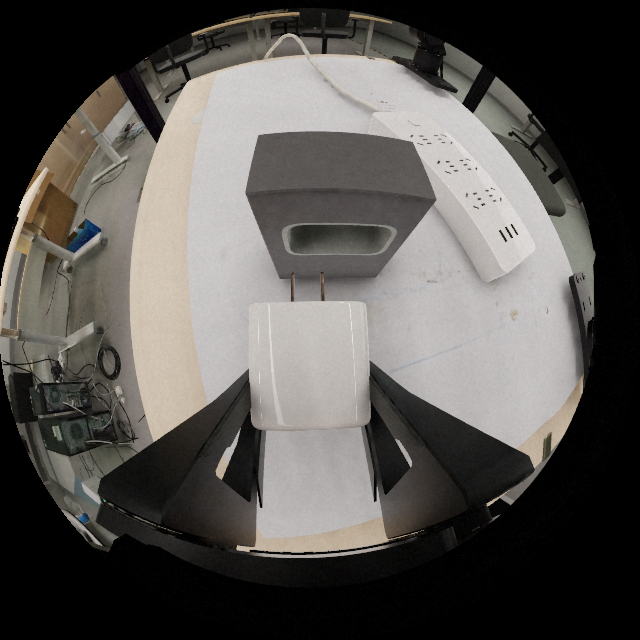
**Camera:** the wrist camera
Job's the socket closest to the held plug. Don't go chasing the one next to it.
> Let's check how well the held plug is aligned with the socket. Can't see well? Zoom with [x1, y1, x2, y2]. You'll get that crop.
[120, 190, 470, 540]
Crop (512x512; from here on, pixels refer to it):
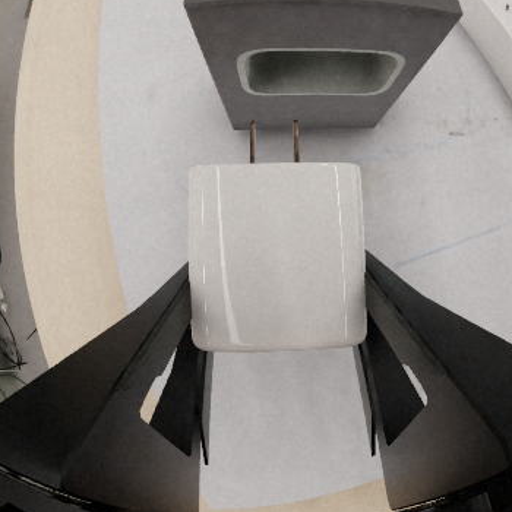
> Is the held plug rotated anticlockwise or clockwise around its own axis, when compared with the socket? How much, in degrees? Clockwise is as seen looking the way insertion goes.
2° clockwise
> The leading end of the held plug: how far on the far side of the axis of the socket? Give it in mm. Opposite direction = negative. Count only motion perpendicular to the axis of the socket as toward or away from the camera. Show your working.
Leading end at (274, 120), socket at (320, 74)
Gap along the axis ≈ 17.8 mm
Pushed straight in, it lands at (273, 71)
Its miss has a component of 5.3 px nearer to the camera
Scale that way ≈ 1.47 px/mm
Offset = 5.3 / 1.47 = 3.6 mm
Answer: -3.6
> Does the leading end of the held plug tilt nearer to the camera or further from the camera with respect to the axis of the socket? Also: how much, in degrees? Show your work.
If it were straight, the held plug would be seen about 69° from end-on
It's seen about 68° from end-on
Its rear end leans 69 - 68 = 1° nearer to the camera, so its leading end points further from the camera
Answer: 1° further
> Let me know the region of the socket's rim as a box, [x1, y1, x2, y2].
[244, 50, 397, 93]
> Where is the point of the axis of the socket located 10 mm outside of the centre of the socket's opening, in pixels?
(322, 101)
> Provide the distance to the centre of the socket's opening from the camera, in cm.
11.1 cm
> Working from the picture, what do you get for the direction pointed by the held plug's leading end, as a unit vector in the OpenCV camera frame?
[-0.03, -0.98, 0.18]
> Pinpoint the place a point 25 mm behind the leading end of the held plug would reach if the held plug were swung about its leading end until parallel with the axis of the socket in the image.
(275, 201)
